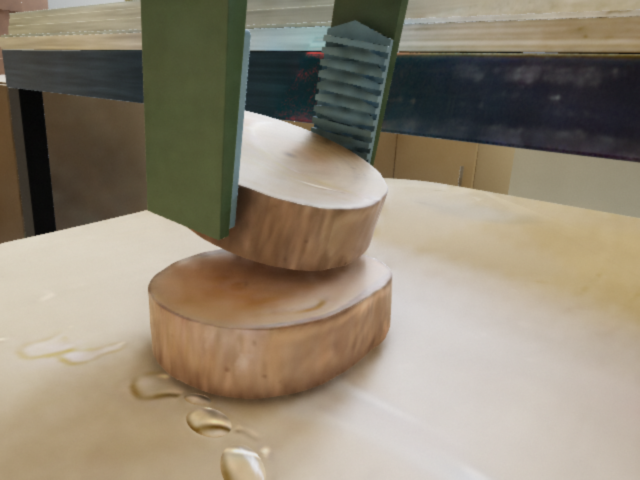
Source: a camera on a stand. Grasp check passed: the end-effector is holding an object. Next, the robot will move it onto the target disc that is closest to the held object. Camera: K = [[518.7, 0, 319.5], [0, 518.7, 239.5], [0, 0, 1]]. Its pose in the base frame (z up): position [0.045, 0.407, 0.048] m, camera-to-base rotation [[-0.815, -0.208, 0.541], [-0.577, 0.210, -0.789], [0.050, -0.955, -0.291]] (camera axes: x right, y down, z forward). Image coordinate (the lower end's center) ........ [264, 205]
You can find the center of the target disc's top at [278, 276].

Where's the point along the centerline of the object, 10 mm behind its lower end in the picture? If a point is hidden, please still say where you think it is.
[273, 177]
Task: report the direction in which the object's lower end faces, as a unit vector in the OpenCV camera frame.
[-0.32, 0.85, 0.42]
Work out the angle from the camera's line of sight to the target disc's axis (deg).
69
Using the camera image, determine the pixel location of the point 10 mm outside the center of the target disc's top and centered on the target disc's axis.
[279, 242]
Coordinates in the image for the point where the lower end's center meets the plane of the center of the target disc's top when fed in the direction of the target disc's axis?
[263, 249]
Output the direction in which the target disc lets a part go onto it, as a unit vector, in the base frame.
[0.00, 0.00, -1.00]
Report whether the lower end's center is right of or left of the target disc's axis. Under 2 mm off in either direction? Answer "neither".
left
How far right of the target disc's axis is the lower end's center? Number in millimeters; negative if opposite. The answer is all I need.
-5
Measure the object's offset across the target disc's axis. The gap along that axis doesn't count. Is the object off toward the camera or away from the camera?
away from the camera
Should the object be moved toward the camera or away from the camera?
toward the camera
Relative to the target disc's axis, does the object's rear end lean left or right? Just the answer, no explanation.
right
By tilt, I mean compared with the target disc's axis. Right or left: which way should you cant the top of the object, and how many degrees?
Left, 15 degrees
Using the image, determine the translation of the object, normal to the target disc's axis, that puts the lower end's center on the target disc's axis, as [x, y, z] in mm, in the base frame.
[-19.3, 15.6, 0.0]
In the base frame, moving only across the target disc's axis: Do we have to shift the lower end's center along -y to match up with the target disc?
no
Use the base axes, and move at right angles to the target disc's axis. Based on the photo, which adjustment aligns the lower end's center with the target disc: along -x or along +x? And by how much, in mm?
19 mm -x
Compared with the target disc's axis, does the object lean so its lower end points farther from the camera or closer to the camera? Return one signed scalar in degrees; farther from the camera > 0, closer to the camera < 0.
11
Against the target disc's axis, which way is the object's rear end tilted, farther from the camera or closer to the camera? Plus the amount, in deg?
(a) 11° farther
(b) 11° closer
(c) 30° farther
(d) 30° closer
b
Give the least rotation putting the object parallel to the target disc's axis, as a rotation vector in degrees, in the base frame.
[-2, 18, 0]
